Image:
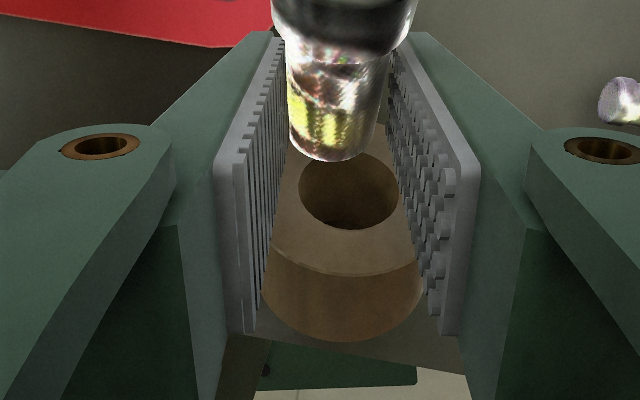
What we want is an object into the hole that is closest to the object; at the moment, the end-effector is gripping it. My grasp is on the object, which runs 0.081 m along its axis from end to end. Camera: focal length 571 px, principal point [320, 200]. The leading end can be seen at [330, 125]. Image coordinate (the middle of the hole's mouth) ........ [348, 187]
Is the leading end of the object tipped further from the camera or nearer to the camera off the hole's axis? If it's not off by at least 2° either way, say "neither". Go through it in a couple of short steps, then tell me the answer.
If it were straight, the object would be seen about 46° from end-on
It's seen about 39° from end-on
Its back end leans 46 - 39 = 7° nearer to the camera, so its leading end points further from the camera
Answer: Further

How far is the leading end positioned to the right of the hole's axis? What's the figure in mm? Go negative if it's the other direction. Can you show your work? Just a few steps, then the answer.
Leading end at [330, 125], hole at [348, 187]
Gap along the axis ≈ 22.4 mm
Pushed straight in, it lands at [326, 187]
Its miss has a component of 21.8 px to the left
Scale that way ≈ 3.84 px/mm
Offset = 21.8 / 3.84 = 5.7 mm
Answer: -5.7

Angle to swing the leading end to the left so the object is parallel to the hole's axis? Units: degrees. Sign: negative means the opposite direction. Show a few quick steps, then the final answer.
Leading end at [330, 125]
30 mm back along its center line: [339, 23]
If it were straight, that would be at [336, 9]
The difference has a component of 4.0 px to the right
At about 5.36 px/mm, that's 4.0 / 5.36 = 0.7 mm
Its back end leans asin(0.7 / 30) = 1° that way, so its leading end points to the left
Answer: -1

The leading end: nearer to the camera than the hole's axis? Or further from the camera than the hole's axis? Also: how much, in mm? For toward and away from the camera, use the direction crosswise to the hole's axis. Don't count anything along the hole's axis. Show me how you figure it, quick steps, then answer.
Leading end at [330, 125], hole at [348, 187]
Gap along the axis ≈ 22.4 mm
Pushed straight in, it lands at [326, 187]
Its miss has a component of 1.8 px nearer to the camera
Scale that way ≈ 2.95 px/mm
Offset = 1.8 / 2.95 = 0.6 mm
Answer: Nearer, 0.6 mm

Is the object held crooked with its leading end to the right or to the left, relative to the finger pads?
Left

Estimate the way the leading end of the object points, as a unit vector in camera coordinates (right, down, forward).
[-0.04, 0.51, 0.86]
